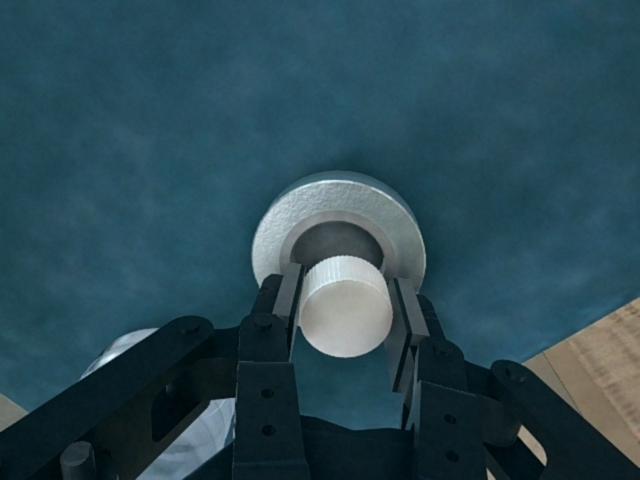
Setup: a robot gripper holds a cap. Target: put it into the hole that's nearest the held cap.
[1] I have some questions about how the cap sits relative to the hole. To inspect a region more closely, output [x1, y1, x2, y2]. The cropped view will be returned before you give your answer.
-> [220, 160, 470, 410]
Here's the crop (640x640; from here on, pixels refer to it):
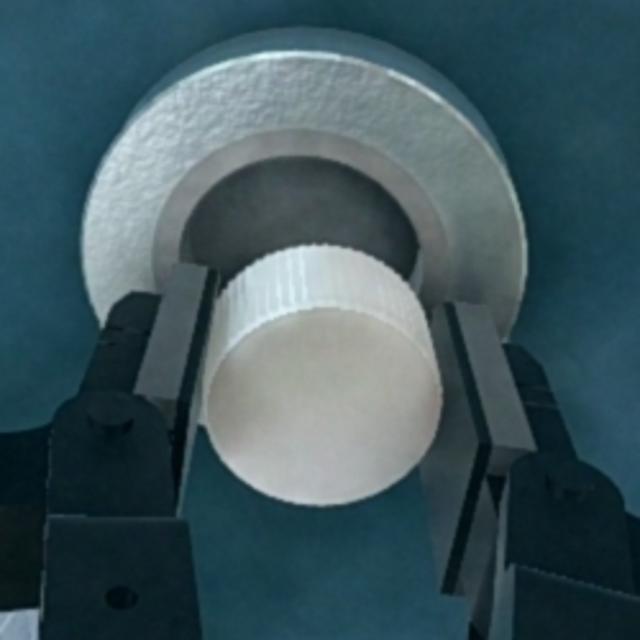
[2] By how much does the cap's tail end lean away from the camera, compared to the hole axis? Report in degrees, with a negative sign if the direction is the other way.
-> -2.1
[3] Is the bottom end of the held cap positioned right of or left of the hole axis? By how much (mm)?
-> Right, 4 mm
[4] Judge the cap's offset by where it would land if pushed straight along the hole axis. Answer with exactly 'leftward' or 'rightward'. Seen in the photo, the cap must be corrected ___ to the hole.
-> leftward
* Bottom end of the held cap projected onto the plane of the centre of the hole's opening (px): (317, 324)
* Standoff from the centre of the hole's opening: 6 mm
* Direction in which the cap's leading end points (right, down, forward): [0.00, -0.38, 0.93]
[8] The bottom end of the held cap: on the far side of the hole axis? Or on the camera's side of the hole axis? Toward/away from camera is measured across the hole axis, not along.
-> Far side
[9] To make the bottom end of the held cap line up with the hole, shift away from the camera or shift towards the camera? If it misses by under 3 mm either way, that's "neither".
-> Towards
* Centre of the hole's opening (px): (299, 269)
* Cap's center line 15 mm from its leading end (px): (322, 401)
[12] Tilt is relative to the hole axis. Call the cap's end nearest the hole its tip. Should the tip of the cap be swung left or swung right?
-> It should be swung right.
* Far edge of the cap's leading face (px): (305, 439)
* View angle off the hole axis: 27.4 deg
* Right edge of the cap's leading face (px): (427, 352)
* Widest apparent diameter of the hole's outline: 244 px
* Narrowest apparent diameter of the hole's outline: 216 px
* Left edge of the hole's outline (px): (178, 255)
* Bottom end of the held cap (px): (316, 345)
